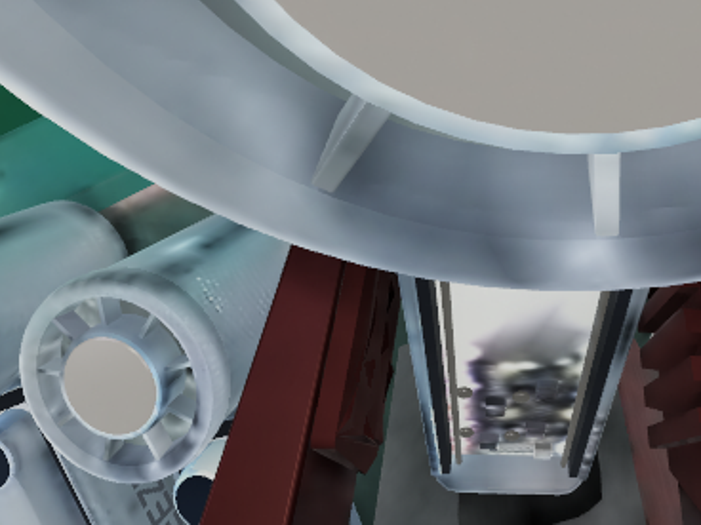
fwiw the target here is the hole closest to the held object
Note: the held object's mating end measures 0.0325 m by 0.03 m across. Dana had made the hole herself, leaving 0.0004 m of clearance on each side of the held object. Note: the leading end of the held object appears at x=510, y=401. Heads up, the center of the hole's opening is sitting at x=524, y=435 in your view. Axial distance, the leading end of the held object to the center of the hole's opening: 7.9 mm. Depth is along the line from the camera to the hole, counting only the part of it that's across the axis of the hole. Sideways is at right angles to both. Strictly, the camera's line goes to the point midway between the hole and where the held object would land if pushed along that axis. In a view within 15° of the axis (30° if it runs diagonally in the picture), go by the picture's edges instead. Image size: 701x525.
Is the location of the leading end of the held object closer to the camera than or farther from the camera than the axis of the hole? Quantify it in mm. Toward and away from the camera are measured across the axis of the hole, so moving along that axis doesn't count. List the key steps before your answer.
Leading end at x=510, y=401, hole at x=524, y=435
Gap along the axis ≈ 7.9 mm
Pushed straight in, it lands at x=526, y=419
Its miss has a component of 8.7 px farther from the camera
Scale that way ≈ 4.16 px/mm
Offset = 8.7 / 4.16 = 2.1 mm
Answer: farther, 2.1 mm
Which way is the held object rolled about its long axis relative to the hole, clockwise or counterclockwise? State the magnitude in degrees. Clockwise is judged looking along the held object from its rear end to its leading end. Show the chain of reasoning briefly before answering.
Across its leading end, its midline runs from x=439, y=399 to x=581, y=403
Matched to the hole, that would run from x=438, y=407 to x=580, y=396
So it's rolled about 5° clockwise
Answer: clockwise, 5 degrees
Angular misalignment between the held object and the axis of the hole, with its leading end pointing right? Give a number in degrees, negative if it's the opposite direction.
-16
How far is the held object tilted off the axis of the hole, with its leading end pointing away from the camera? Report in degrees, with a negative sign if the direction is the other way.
23
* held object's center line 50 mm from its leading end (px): x=519, y=266
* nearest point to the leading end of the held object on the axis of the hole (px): x=508, y=418
